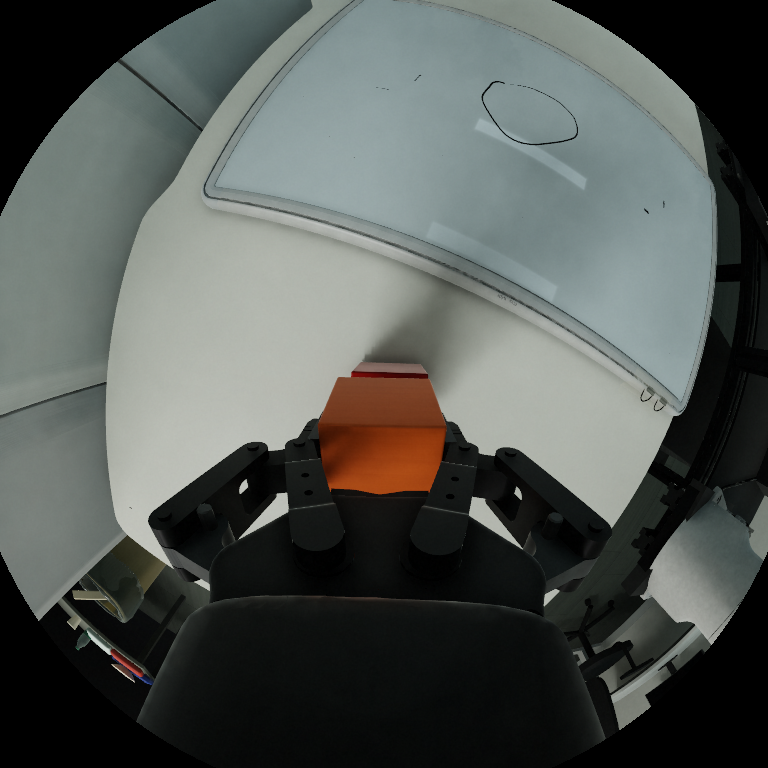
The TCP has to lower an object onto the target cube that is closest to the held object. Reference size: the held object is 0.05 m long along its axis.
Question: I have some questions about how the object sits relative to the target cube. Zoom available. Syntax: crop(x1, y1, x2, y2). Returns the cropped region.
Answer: crop(280, 340, 480, 540)
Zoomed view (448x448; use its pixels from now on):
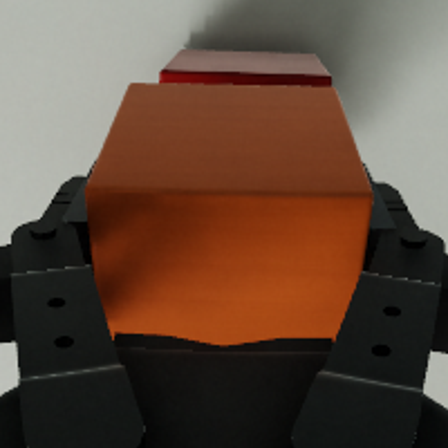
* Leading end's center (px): (230, 174)
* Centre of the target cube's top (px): (242, 157)
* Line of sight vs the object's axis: 30°
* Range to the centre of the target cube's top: 19.0 cm
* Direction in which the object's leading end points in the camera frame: [0.01, -0.39, 0.92]
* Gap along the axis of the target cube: 2.58 cm
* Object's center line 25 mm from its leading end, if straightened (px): (226, 210)
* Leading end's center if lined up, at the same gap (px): (241, 185)
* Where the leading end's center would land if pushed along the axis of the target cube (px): (233, 147)

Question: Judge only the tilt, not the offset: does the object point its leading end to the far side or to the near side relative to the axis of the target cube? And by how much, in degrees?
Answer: 11° to the near side

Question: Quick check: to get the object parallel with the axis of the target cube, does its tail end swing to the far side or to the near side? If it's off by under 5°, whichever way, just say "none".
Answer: Near side

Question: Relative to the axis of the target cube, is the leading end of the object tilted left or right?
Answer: Left

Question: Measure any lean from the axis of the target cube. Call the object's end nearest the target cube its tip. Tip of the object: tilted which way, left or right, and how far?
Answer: 2° to the left

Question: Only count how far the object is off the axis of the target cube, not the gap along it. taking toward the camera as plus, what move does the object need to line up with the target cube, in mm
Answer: -2.8 mm

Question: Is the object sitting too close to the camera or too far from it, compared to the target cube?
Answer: Too close

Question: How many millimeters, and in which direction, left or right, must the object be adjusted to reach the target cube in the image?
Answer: 2.9 mm, right

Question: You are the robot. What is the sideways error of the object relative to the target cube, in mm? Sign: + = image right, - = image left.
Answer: -2.9 mm
